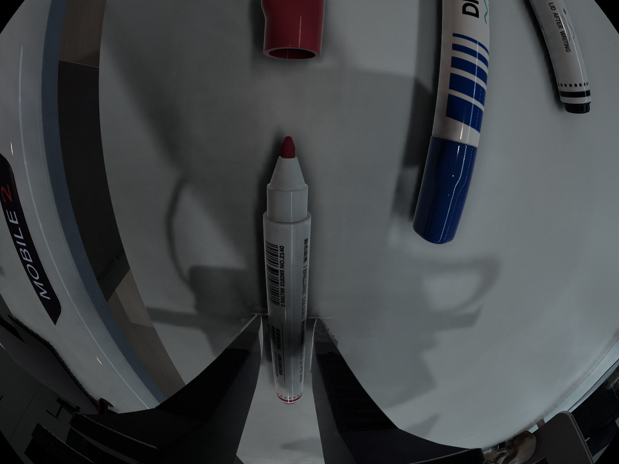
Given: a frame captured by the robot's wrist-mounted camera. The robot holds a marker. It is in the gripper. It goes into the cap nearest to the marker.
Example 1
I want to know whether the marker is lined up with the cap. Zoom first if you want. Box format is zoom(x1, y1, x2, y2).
zoom(170, 0, 400, 230)
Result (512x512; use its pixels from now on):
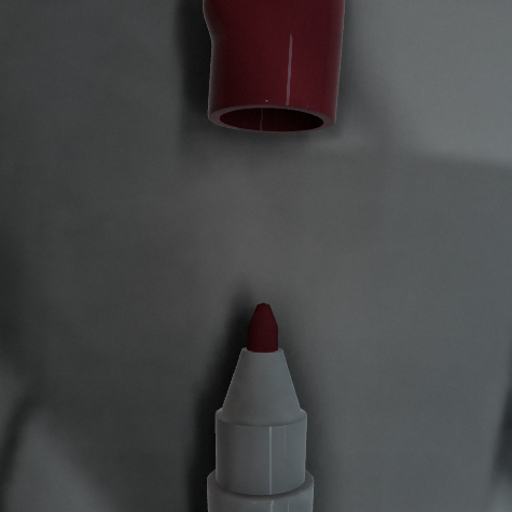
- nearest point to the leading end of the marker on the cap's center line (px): x=260, y=303
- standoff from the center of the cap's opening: 23.0 mm
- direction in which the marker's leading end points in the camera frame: [0.04, -0.90, -0.44]
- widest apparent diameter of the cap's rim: 104 px
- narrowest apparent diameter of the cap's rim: 23 px
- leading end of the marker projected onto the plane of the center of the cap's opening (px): x=273, y=123
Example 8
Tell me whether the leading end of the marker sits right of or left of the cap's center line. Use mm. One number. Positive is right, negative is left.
+0.3
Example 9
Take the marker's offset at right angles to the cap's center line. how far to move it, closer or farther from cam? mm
closer, 1.8 mm
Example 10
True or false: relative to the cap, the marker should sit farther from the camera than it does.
False
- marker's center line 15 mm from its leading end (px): x=261, y=417
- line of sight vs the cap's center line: 76°
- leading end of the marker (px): x=263, y=302
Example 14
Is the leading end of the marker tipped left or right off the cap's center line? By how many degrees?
1° left
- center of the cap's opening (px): x=271, y=120
